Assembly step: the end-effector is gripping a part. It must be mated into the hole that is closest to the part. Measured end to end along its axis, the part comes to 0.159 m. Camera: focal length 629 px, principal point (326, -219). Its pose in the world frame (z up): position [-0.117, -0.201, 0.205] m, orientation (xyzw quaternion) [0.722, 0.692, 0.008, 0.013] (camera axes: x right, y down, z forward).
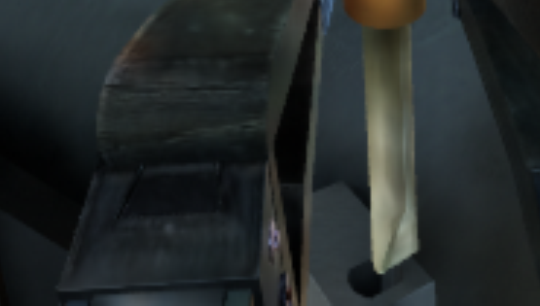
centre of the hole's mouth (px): (375, 275)
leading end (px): (395, 259)
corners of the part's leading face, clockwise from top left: (372, 265), (411, 241), (418, 252), (379, 277)
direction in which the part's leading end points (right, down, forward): [0.06, 0.97, 0.24]
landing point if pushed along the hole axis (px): (397, 288)

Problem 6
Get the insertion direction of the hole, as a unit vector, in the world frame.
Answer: [1.00, 0.00, 0.00]

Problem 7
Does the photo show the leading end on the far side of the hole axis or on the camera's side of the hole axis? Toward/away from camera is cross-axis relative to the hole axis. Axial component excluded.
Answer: camera's side

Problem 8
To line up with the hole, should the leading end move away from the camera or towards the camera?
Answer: away

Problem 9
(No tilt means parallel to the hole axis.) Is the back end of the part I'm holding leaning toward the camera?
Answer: Yes.

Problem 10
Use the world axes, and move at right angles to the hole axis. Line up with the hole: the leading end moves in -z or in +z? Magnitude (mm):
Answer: -z, 4.5 mm

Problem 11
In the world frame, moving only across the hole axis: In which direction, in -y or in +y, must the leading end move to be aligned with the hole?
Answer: -y

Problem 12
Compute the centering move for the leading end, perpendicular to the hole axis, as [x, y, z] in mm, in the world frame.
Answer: [0.0, -5.3, -4.5]

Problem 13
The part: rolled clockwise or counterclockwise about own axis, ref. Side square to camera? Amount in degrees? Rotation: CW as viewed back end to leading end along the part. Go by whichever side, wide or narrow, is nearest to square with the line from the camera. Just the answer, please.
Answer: counterclockwise, 33°
